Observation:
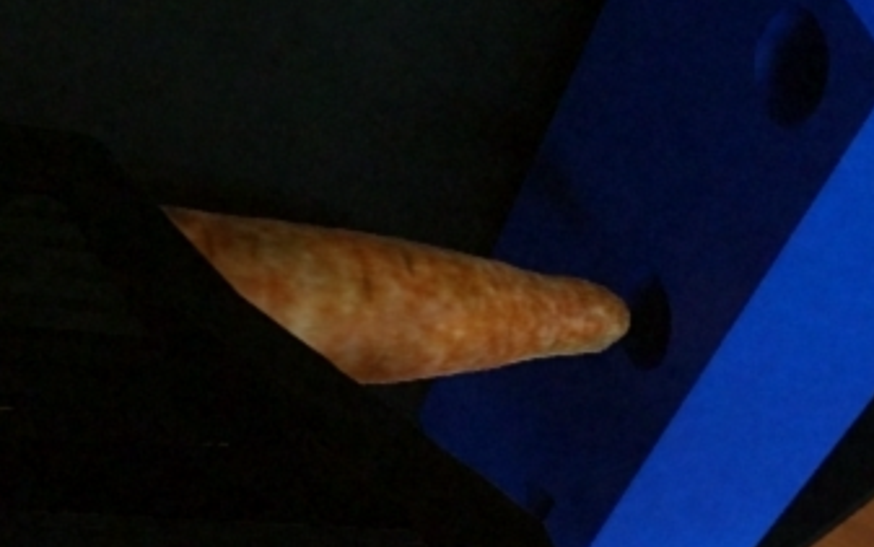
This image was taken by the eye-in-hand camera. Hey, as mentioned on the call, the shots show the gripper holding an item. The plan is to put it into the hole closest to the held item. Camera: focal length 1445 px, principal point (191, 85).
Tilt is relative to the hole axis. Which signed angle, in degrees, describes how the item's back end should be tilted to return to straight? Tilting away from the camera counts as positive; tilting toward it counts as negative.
+6°
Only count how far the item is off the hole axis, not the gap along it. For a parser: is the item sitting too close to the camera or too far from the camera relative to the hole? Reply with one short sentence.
It is too far from the camera.
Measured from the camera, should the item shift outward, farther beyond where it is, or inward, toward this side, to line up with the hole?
Inward
